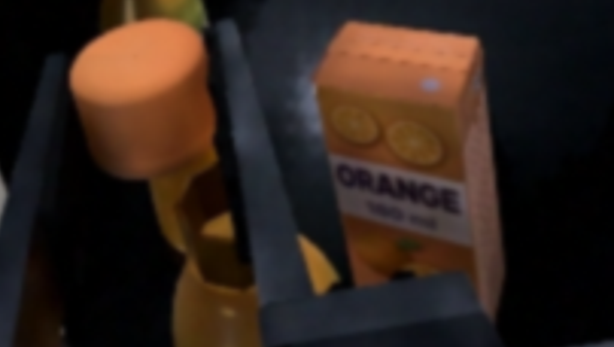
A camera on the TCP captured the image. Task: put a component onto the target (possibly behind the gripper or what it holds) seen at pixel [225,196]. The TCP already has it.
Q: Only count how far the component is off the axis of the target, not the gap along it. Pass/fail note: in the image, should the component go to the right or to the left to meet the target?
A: To the right

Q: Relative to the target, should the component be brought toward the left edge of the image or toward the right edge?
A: It should be brought toward the right edge.

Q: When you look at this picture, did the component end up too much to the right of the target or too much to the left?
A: left

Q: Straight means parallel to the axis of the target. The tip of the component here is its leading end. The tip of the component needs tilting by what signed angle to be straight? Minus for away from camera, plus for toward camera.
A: -3°
